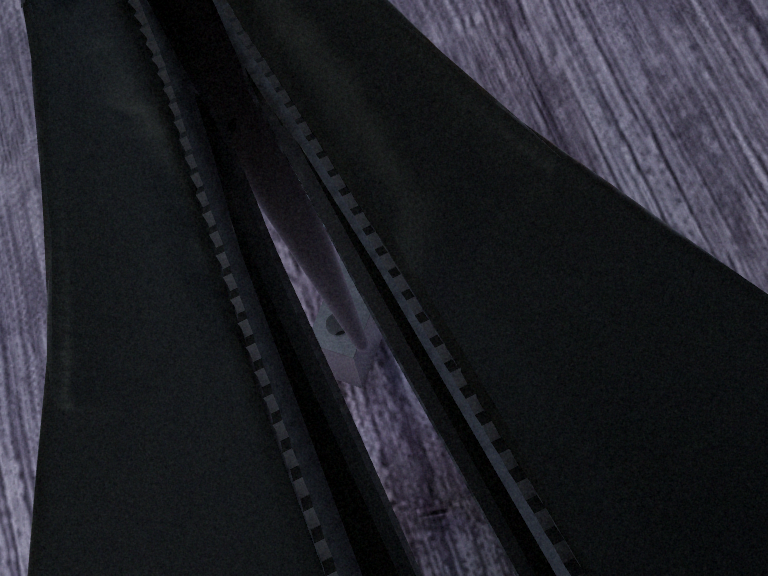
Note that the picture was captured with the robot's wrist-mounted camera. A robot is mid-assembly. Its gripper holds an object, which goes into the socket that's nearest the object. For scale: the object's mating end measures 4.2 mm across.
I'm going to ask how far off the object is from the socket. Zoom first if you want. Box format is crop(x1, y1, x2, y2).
crop(310, 280, 440, 410)
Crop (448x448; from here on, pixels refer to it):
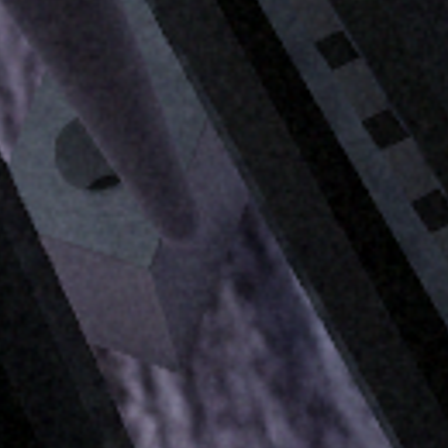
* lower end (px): (183,231)
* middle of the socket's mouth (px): (95,151)
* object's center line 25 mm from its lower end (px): (158,182)
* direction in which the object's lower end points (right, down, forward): [0.05, 0.21, 0.98]
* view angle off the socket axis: 20°
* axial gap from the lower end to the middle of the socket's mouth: 0.5 mm
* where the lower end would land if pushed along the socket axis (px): (184,233)
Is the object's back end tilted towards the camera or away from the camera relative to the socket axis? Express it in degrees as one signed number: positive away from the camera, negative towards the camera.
-9
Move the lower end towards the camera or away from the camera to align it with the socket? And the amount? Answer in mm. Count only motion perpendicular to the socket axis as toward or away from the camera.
away, 9.2 mm
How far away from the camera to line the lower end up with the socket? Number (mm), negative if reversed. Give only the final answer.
9.2
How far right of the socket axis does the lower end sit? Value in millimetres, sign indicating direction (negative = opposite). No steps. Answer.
5.2
